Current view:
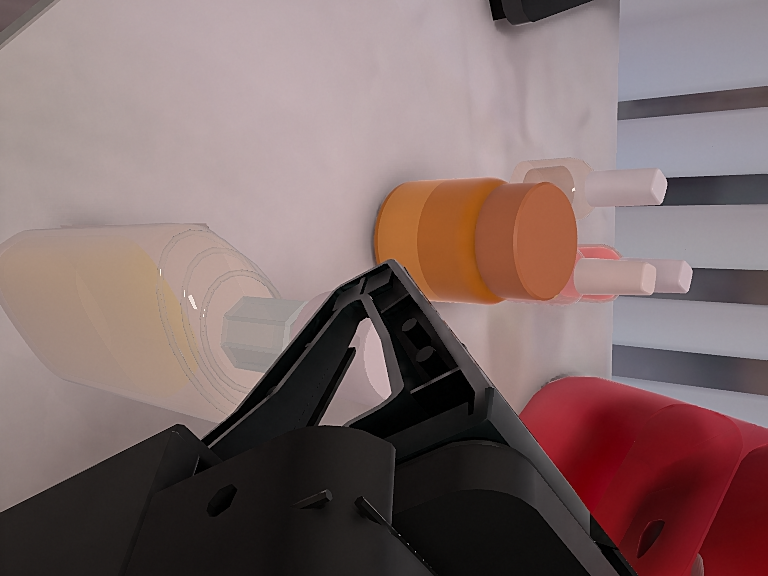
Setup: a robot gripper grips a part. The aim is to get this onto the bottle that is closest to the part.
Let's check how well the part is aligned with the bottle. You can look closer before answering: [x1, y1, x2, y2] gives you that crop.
[270, 250, 450, 430]
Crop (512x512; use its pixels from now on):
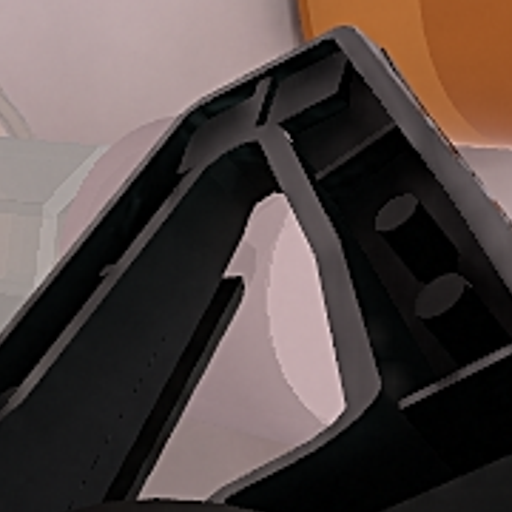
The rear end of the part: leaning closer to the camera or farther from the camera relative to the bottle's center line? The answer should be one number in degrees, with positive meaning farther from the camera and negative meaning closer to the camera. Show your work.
If it were straight, the part would be seen about 45° from end-on
It's seen about 34° from end-on
Its rear end leans 45 - 34 = 11° closer to the camera, so its leading end points farther from the camera
So: -11
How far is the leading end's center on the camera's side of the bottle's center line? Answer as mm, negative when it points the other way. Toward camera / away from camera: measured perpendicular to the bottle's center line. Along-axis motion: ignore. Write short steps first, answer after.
Leading end at [186, 263], bottle at [120, 257]
Gap along the axis ≈ 4.2 mm
Pushed straight on, it lands at [145, 258]
Its miss has a component of 25.2 px farther from the camera
Scale that way ≈ 10.19 px/mm
Offset = 25.2 / 10.19 = 2.5 mm
So: -2.5
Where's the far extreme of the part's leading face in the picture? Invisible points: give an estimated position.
[304, 278]
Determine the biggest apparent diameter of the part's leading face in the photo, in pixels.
299
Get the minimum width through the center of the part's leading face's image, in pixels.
246
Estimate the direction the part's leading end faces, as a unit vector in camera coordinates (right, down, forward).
[-0.61, -0.02, 0.80]
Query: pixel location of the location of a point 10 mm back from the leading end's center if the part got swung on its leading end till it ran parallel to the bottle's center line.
[289, 276]
